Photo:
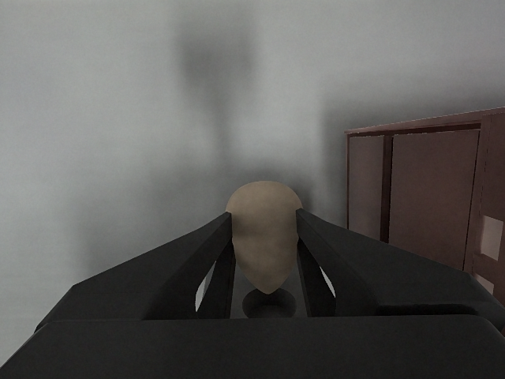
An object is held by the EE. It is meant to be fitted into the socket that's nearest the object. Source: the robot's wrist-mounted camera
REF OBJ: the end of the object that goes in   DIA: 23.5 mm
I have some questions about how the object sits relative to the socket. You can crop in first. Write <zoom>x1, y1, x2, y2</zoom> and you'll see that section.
<zoom>140, 119, 400, 379</zoom>
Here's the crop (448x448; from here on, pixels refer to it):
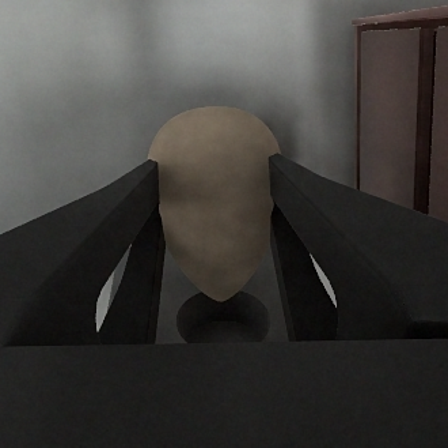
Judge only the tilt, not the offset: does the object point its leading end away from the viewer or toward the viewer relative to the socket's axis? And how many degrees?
toward, 11°
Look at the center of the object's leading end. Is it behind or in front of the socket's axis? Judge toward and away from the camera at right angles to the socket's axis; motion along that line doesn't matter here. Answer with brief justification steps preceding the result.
Leading end at (221, 301), socket at (222, 317)
Gap along the axis ≈ 1.1 mm
Pushed straight in, it lands at (221, 304)
Its miss has a component of 13.2 px away from the viewer
Scale that way ≈ 2.38 px/mm
Offset = 13.2 / 2.38 = 5.5 mm
So: behind
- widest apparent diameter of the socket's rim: 94 px
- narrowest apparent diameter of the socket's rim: 66 px
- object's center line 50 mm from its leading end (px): (212, 130)
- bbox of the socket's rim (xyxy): [176, 288, 270, 354]
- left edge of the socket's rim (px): (176, 318)
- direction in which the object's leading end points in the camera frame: [0.05, 1.00, 0.02]
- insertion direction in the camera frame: [0.05, 0.98, 0.20]
